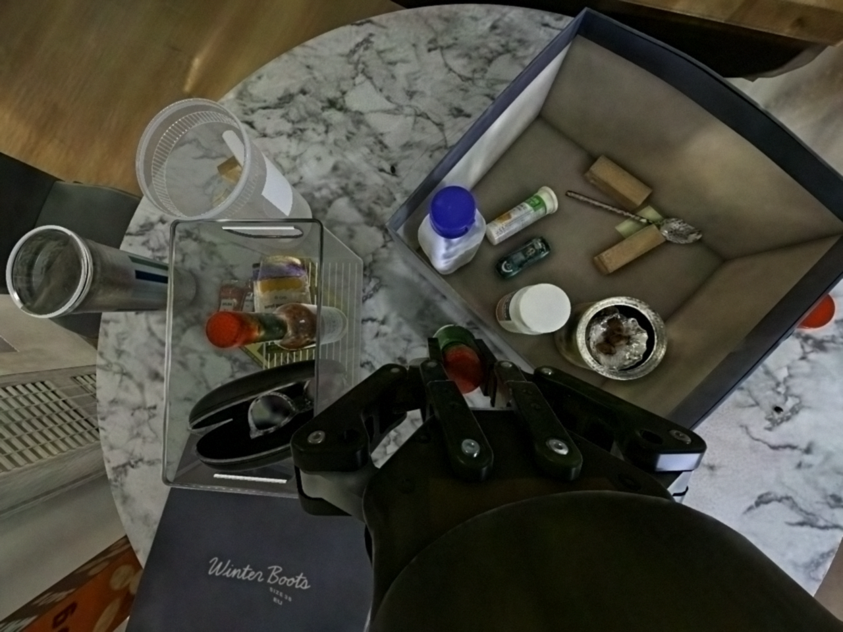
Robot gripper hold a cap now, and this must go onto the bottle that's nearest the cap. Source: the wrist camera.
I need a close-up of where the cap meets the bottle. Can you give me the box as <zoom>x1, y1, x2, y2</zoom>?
<zoom>410, 300, 510, 400</zoom>
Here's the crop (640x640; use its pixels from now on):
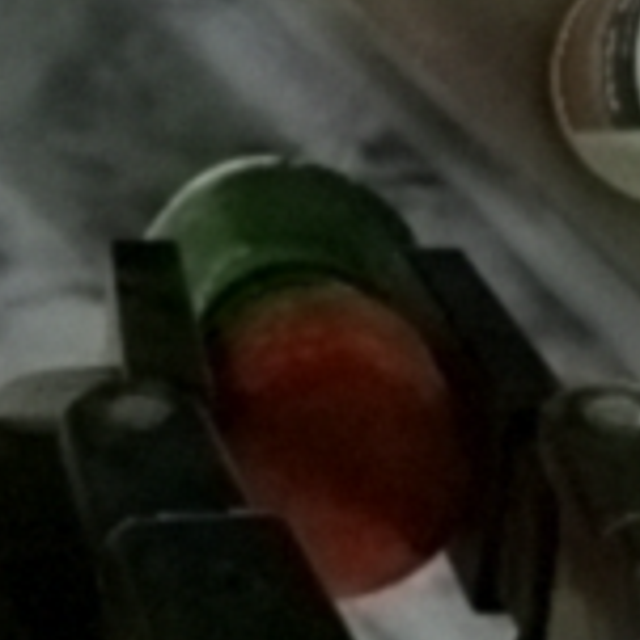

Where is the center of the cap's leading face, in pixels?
[306, 403]

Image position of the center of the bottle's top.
[305, 391]

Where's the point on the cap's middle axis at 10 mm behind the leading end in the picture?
[326, 455]

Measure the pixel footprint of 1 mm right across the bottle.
9.8

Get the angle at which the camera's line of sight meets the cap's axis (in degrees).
31

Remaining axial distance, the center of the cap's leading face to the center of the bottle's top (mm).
Unclear when looking along the axis: probably 0 to 16 mm. A side view would settle it.

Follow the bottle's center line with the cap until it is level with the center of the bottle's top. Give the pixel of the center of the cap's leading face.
[302, 391]

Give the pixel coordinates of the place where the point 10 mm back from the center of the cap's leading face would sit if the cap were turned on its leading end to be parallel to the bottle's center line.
[311, 420]

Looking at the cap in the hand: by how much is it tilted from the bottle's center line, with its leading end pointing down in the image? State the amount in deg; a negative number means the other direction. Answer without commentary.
-20

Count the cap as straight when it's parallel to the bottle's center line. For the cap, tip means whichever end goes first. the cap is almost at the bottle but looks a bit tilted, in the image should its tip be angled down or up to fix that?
its tip should be angled down.

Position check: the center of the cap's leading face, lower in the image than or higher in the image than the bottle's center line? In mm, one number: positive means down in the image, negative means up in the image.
0.0

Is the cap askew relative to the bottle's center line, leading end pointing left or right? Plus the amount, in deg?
8° left

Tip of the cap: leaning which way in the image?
Left
